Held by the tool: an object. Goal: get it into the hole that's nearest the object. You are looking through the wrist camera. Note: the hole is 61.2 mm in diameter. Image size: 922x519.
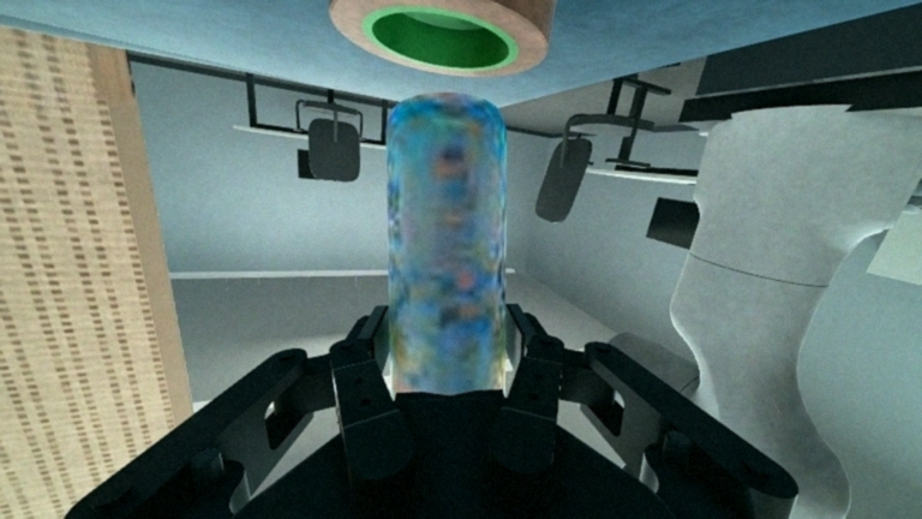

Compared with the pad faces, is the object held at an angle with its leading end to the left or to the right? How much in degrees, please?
0°

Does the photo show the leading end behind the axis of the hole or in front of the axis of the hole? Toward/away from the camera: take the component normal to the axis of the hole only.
in front

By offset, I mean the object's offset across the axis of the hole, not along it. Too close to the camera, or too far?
Too close.

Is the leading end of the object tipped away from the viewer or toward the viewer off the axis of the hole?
away

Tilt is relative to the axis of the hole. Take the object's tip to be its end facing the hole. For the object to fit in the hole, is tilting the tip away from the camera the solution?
No

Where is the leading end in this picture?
[446, 118]

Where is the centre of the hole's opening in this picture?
[442, 45]

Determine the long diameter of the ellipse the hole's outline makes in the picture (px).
139 px

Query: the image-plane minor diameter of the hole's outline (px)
50 px

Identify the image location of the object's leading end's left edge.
[390, 116]

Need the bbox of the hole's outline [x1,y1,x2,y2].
[372, 12, 508, 68]

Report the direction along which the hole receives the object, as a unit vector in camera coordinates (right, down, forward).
[0.12, -0.95, -0.30]

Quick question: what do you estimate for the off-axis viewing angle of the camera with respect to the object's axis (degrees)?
68°

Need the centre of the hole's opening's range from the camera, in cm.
16.9 cm

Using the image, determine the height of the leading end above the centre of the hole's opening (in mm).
30.6 mm

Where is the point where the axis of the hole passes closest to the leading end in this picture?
[435, 118]

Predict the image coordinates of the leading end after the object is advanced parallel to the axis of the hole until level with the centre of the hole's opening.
[454, 42]

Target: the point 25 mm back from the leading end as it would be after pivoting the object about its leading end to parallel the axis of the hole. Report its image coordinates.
[441, 173]

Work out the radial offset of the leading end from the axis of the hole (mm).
8.1 mm
